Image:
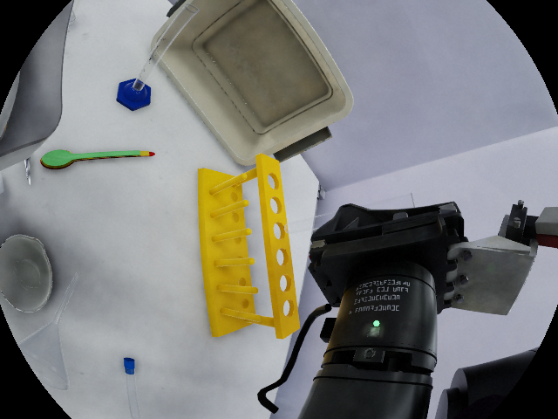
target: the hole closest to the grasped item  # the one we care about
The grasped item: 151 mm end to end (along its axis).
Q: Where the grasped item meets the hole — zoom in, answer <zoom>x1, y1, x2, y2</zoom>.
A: <zoom>240, 180, 340, 280</zoom>
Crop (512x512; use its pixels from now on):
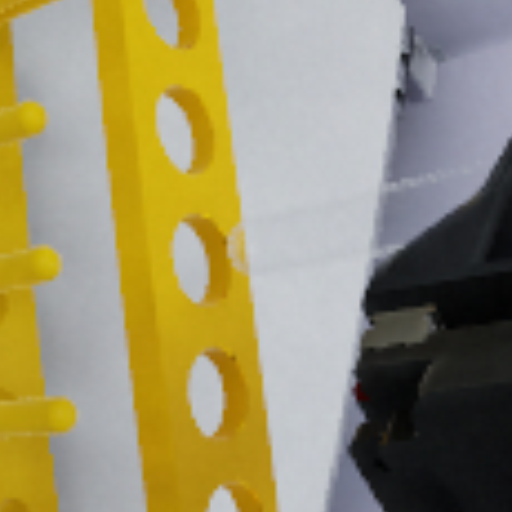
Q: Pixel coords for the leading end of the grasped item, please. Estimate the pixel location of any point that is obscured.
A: [233, 251]
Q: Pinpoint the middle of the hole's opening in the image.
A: [203, 259]
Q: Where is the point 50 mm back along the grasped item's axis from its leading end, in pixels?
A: [418, 213]
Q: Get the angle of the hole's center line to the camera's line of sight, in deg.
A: 53°
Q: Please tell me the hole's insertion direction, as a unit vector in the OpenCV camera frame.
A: [-0.79, 0.22, 0.58]
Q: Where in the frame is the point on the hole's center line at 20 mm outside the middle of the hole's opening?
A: [273, 245]
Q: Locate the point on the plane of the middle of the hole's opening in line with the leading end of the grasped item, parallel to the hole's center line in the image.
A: [224, 253]
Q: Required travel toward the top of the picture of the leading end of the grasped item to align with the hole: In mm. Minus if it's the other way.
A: -1
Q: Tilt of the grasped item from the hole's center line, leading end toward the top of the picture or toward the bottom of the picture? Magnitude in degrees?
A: 0°
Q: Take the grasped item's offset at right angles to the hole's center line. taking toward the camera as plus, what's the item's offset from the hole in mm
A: -9 mm
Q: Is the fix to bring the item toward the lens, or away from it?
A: Toward the lens, 9 mm.
